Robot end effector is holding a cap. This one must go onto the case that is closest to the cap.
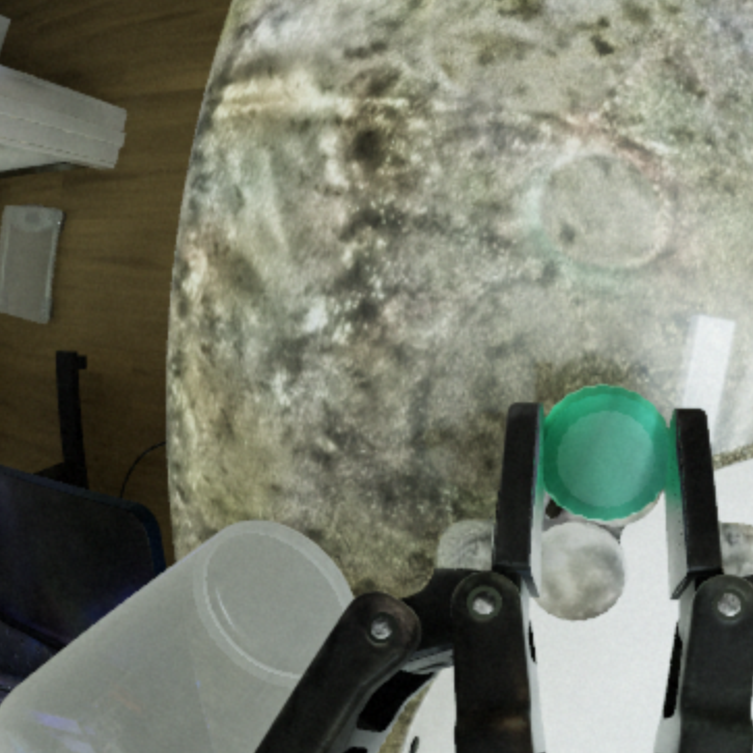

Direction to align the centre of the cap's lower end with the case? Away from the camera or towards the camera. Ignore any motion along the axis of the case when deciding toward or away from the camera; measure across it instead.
Away
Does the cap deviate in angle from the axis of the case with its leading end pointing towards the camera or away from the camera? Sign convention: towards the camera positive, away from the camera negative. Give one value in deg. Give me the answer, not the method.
-3
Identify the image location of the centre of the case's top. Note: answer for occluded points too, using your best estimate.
(617, 482)
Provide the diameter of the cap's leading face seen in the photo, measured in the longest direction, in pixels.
134 px
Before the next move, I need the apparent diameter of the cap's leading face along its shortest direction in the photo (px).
130 px
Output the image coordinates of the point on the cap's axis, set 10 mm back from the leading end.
(606, 459)
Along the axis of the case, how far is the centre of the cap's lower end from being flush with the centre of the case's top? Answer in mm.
23 mm
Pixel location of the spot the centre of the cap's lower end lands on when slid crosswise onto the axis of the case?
(625, 511)
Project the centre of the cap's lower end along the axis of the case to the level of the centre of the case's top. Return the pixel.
(598, 429)
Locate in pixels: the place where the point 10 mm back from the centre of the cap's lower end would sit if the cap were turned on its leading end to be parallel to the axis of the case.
(606, 462)
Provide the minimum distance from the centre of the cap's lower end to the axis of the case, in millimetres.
16 mm
